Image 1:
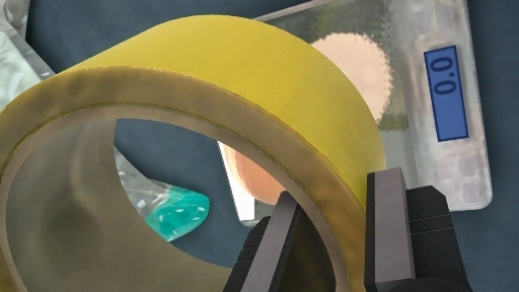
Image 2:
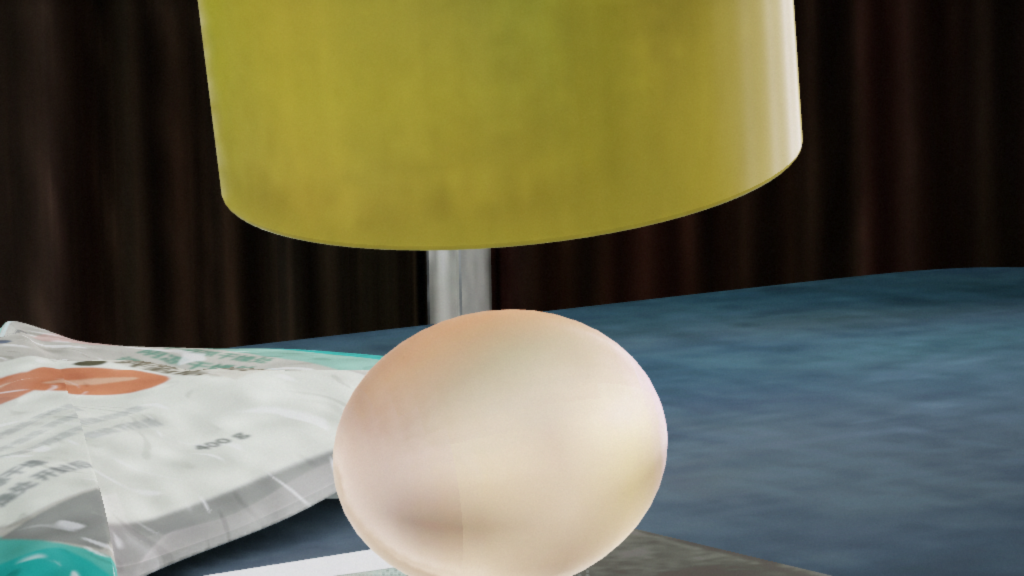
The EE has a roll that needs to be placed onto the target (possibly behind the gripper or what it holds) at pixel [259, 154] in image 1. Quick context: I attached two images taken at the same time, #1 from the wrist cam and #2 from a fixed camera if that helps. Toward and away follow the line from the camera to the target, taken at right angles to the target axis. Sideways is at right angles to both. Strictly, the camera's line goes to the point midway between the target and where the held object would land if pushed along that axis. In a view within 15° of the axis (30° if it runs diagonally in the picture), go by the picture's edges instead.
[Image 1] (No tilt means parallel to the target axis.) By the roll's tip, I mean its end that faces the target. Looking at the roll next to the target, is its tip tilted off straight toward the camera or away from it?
Its tip is tilted off away from the camera.
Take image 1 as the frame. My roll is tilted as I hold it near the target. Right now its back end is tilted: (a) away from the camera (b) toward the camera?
b
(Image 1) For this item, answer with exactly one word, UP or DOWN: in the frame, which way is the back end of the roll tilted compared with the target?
DOWN
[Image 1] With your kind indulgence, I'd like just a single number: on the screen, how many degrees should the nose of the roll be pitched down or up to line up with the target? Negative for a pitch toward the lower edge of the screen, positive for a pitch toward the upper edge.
-11°
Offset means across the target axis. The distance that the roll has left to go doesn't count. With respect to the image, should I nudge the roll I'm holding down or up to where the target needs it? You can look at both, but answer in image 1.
down
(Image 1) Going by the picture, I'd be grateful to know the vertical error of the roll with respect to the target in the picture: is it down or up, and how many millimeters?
Up, 3 mm
